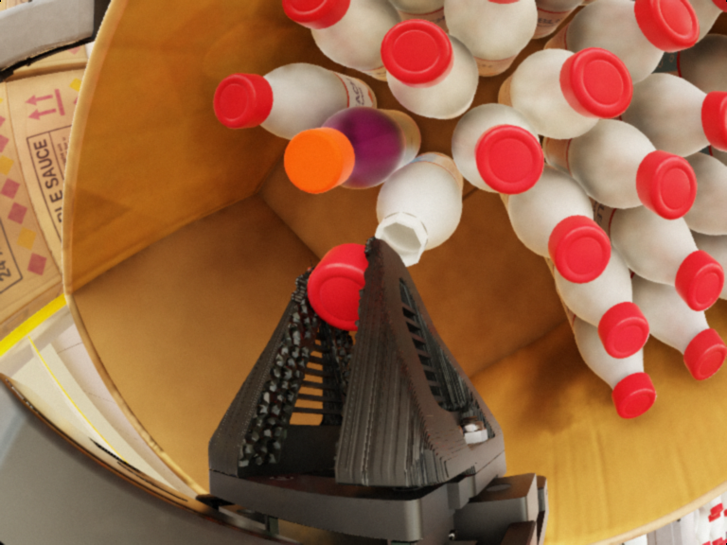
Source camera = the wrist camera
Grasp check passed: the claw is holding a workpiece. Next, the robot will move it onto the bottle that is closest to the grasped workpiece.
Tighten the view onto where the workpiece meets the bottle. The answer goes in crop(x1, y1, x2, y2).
crop(260, 170, 440, 350)
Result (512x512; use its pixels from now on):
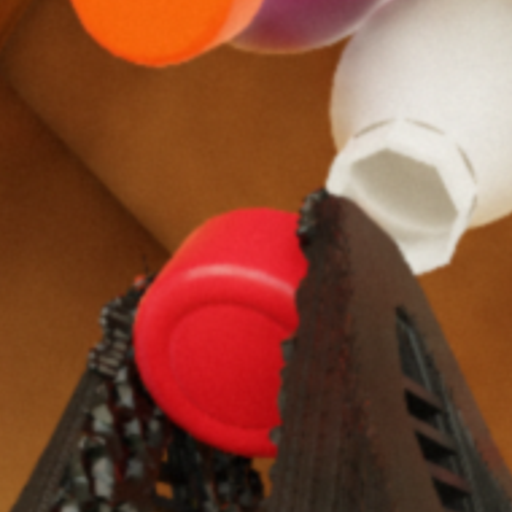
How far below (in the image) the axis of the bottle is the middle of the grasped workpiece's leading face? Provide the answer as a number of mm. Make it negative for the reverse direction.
2.9
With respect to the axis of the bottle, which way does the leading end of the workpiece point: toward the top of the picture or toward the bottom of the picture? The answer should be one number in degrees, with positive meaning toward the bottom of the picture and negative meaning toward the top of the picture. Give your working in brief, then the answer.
Leading end at (272, 309)
10 mm back along its center line: (248, 351)
If it were straight, that would be at (246, 348)
The difference has a component of 2.9 px toward the bottom of the picture
At about 6.93 px/mm, that's 2.9 / 6.93 = 0.4 mm
Its rear end leans asin(0.4 / 10) = 2° that way, so its leading end points toward the top of the picture
So: -2
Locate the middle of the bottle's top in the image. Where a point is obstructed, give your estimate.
(391, 212)
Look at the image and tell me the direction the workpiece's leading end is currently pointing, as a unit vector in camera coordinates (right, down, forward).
[0.28, -0.49, 0.83]
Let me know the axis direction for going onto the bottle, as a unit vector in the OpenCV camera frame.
[0.31, -0.45, 0.84]
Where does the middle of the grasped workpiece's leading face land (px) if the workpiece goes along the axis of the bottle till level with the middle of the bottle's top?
(334, 222)
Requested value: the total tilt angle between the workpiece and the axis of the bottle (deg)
3°
